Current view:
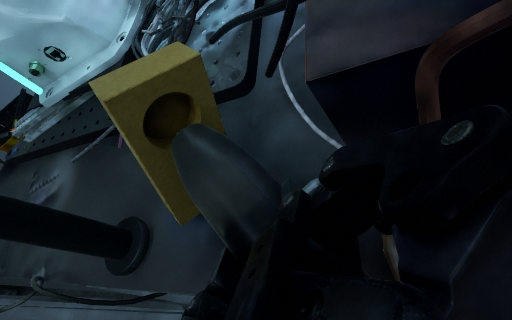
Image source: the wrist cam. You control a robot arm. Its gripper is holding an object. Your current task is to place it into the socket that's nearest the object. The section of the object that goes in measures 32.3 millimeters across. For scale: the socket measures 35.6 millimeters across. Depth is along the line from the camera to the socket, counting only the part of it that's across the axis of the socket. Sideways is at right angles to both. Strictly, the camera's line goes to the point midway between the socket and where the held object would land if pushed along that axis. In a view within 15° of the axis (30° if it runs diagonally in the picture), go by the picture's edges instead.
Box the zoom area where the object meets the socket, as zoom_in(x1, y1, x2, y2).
zoom_in(100, 80, 340, 320)
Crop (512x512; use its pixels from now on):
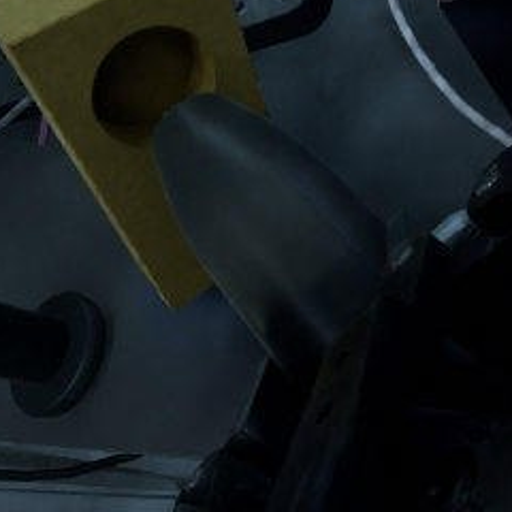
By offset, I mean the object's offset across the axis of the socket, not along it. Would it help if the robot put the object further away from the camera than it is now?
No
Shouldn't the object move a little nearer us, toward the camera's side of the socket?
Yes
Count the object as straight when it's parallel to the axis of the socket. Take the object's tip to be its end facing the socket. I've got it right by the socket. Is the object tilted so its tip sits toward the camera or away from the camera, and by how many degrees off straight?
Tip toward the camera, 14.7°
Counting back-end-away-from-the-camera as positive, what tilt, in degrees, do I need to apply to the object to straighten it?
-14.7 degrees
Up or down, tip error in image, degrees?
Up 4.9°
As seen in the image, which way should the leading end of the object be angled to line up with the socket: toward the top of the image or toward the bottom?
bottom
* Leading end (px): [190, 127]
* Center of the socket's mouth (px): [157, 89]
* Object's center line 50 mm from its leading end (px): [304, 258]
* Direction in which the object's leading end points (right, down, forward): [-0.63, -0.65, 0.44]
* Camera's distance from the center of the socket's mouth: 18.6 cm
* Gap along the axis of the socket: 12 mm
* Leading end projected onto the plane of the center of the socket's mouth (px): [170, 108]
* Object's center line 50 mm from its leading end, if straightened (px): [296, 226]
